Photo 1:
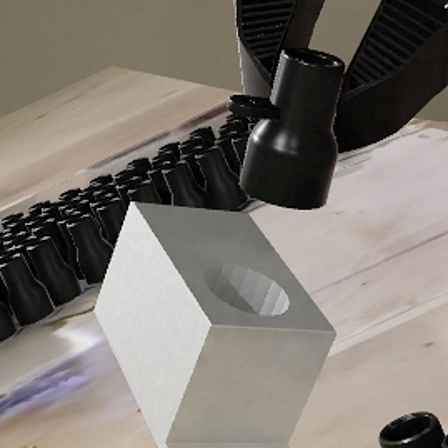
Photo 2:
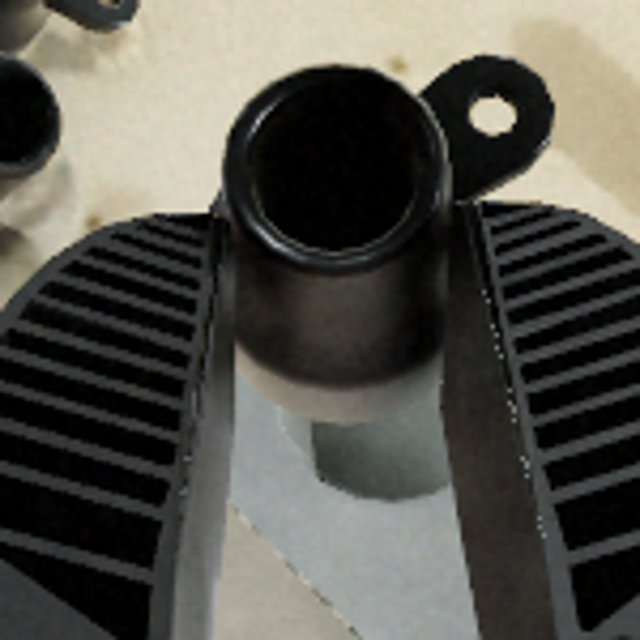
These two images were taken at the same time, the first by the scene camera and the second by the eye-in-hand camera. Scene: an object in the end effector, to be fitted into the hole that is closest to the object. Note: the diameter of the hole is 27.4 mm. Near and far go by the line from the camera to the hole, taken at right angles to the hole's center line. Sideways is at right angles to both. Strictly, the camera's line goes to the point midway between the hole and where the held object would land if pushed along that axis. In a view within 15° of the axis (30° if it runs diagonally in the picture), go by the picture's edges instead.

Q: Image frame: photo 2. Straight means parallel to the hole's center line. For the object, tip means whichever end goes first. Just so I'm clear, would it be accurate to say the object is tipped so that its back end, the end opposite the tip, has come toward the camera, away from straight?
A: Yes

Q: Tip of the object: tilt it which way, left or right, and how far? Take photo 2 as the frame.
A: 6° to the right

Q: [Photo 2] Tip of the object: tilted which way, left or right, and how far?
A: 6° to the left
